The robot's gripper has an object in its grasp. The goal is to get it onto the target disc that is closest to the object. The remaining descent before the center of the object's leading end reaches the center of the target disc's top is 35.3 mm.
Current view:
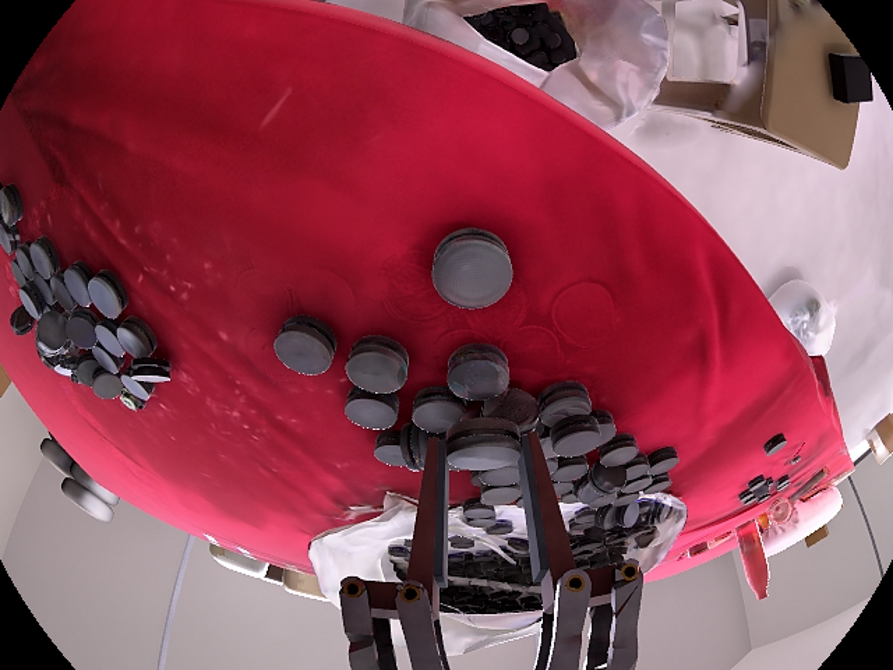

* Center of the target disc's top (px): (478, 381)
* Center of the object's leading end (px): (482, 432)
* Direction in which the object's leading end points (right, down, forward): [0.00, -0.77, 0.64]
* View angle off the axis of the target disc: 49°
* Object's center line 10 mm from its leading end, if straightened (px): (483, 451)
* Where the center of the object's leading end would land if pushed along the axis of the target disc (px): (479, 375)
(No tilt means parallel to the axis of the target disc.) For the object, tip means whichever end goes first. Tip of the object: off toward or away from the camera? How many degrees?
Toward, 9°
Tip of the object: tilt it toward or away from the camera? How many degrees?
Away, 9°
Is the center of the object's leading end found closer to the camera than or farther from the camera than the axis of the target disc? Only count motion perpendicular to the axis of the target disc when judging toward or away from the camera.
Closer
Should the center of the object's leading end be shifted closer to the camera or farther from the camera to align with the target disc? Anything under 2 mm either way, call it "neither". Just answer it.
Farther
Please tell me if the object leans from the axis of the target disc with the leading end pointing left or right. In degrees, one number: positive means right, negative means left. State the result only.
0
